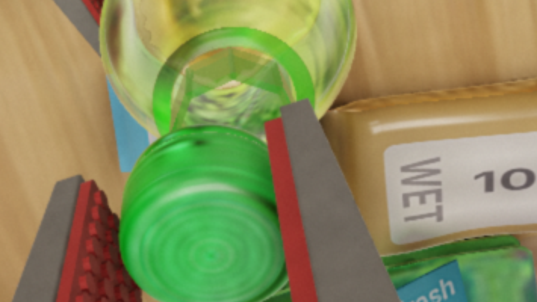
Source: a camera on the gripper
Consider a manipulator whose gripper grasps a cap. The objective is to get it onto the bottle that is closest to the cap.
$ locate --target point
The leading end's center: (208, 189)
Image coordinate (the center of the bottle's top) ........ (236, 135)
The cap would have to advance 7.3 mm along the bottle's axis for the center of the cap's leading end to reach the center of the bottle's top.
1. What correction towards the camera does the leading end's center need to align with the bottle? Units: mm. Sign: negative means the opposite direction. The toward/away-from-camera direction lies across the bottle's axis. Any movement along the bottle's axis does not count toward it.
6.8

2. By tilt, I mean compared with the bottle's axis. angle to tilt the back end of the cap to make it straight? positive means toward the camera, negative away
+8°

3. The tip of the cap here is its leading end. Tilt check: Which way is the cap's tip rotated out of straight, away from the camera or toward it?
The tip is rotated 8° toward the camera.

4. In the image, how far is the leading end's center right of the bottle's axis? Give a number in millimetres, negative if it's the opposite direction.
-5.6

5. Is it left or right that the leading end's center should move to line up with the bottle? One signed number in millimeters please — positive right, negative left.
5.6
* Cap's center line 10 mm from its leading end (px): (210, 226)
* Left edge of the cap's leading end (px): (129, 193)
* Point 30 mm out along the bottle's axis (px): (245, 225)
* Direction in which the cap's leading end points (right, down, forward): [0.02, -0.51, 0.86]
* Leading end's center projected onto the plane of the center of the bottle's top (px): (207, 169)
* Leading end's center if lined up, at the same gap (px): (238, 153)
